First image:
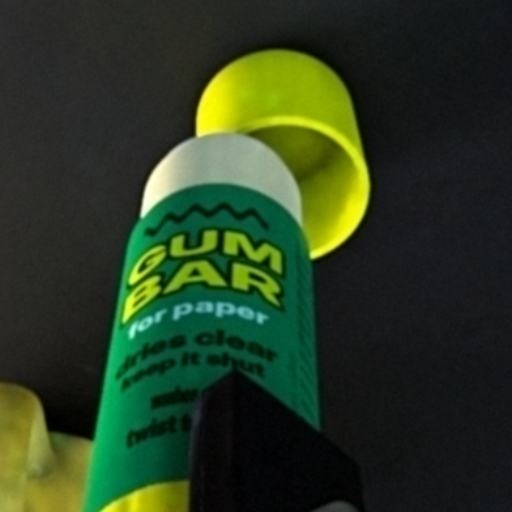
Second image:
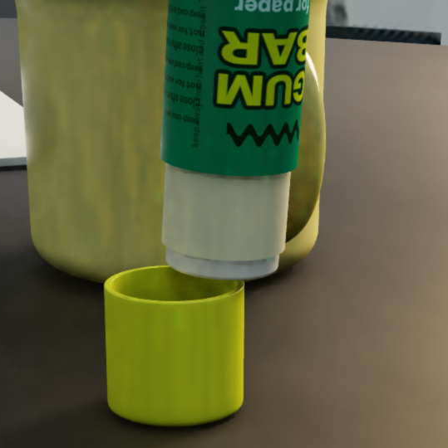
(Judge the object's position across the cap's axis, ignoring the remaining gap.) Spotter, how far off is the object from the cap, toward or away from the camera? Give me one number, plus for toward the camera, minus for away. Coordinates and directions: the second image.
-3 mm
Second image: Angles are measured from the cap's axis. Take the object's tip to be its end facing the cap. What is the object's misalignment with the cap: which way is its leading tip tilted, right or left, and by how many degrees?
Left, 3.7 degrees
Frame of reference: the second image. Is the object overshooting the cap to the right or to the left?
right
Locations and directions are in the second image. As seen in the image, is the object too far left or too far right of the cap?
Too far right
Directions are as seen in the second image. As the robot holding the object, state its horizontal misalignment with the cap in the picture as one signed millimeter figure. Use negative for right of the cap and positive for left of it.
-10 mm
